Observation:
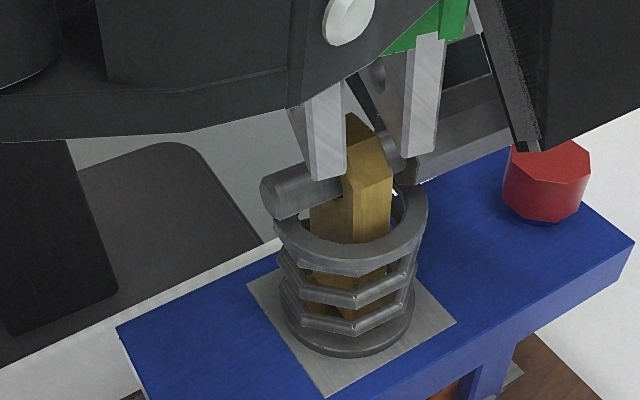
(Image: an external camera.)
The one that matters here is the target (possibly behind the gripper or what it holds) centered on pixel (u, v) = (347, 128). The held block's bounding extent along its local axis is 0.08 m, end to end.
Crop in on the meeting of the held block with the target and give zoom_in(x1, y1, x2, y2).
zoom_in(280, 0, 530, 250)
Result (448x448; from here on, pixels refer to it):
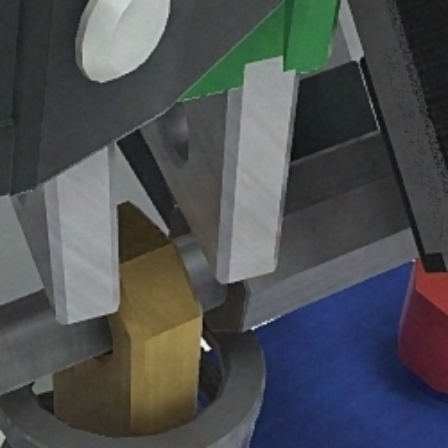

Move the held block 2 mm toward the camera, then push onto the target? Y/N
No. That move goes the wrong way. Swing the held block's tail end 6 deg away from the camera, pivoting on its bottom. Shift the held block 2 mm away from the camera. Then slide it straight on.

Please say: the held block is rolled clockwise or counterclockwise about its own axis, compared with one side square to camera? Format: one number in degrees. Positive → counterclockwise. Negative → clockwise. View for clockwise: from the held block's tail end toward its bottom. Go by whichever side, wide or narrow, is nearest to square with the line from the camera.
+17

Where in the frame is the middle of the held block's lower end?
(123, 202)

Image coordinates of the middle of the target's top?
(121, 231)

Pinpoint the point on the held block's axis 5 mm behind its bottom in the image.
(122, 160)

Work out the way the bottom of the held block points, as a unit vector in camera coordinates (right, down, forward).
[0.05, 0.63, 0.78]

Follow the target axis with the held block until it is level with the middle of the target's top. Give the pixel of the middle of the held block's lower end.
(122, 244)
